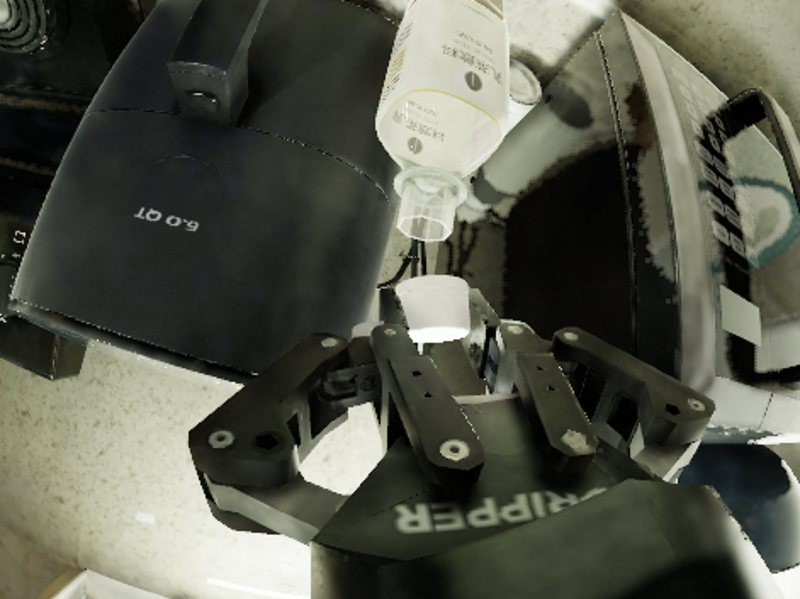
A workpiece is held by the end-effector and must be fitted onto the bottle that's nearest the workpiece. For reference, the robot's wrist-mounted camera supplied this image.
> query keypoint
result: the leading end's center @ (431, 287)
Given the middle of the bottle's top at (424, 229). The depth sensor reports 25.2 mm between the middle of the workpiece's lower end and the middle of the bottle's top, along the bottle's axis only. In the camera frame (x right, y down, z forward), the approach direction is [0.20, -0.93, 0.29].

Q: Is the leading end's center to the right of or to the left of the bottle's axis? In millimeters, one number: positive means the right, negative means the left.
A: 6.9

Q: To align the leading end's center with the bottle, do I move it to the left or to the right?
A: Left

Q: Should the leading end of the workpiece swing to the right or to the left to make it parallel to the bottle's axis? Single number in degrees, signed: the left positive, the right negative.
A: -12
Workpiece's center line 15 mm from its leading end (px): (433, 323)
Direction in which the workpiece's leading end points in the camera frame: [-0.01, -0.95, 0.31]
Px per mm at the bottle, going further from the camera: 1.1
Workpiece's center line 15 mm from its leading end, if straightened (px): (425, 323)
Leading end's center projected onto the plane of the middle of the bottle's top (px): (440, 231)
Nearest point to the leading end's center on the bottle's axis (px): (414, 284)
